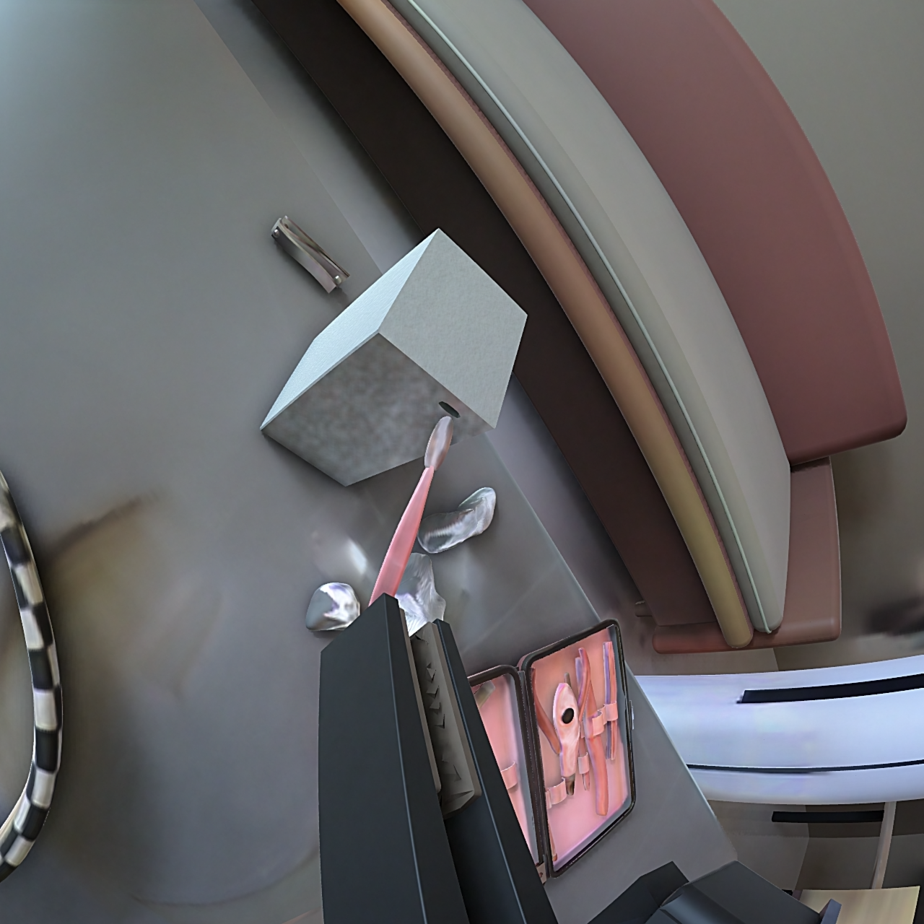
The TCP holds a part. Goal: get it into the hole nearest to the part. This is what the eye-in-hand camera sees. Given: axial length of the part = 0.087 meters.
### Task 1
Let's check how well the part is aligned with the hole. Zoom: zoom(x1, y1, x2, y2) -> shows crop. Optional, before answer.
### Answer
zoom(380, 380, 500, 500)
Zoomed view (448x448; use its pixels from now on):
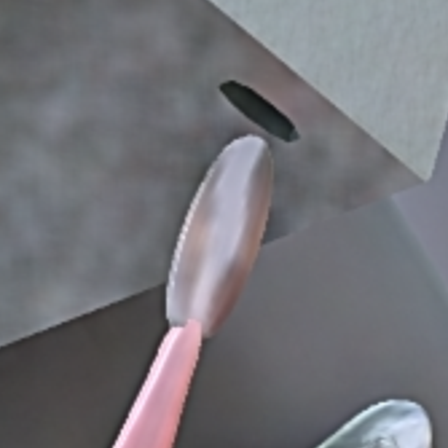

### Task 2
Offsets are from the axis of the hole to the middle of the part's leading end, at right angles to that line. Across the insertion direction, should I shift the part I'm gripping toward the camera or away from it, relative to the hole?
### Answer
I should shift it toward the camera.

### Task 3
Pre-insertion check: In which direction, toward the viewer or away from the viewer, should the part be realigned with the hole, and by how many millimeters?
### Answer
Toward the viewer, 2 mm

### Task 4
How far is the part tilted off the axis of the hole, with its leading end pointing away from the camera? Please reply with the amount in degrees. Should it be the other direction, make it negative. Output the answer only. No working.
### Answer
-11

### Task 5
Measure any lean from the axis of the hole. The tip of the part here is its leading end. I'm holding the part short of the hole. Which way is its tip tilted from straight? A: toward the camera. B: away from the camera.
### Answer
A
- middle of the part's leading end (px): (256, 141)
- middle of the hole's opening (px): (260, 111)
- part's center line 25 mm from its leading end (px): (147, 438)
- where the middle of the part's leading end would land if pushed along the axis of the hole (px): (260, 129)
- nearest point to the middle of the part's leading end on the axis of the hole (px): (255, 124)
